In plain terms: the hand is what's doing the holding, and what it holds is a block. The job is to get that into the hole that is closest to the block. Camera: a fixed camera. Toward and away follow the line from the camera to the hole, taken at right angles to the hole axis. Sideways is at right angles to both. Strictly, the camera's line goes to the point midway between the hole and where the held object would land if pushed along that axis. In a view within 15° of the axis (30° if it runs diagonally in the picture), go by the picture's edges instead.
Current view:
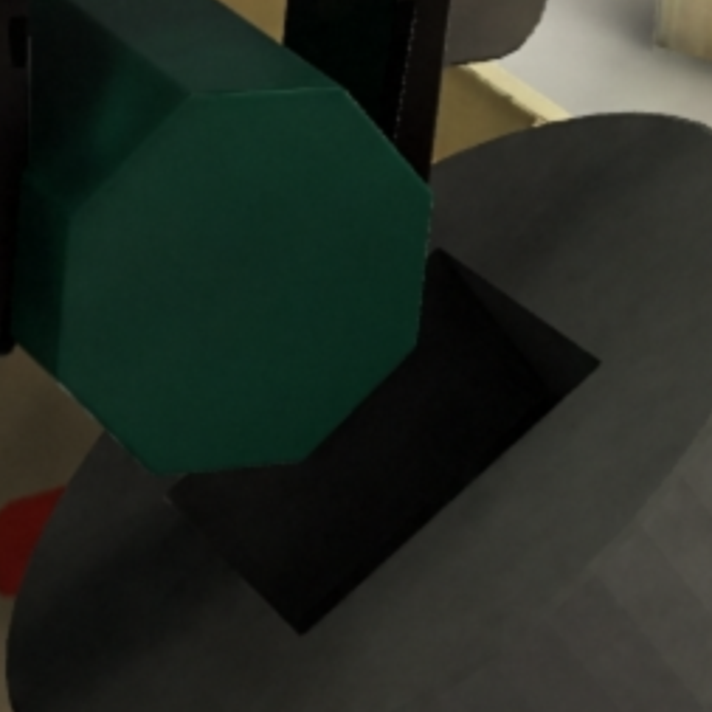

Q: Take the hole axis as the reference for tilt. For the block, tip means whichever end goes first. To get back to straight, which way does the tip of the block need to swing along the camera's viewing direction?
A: Toward the camera

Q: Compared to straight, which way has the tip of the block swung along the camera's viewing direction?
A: Away from the camera

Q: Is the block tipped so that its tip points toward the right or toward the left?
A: Its tip points toward the right.

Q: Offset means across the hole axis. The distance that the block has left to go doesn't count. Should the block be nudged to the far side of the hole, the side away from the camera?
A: No

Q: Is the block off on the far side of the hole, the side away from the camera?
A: Yes

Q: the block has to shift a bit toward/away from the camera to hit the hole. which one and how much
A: toward, 4.4 mm

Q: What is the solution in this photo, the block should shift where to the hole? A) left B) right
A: B

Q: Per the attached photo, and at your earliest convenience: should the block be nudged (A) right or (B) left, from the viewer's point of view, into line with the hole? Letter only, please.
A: A

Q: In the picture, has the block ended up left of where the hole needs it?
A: Yes
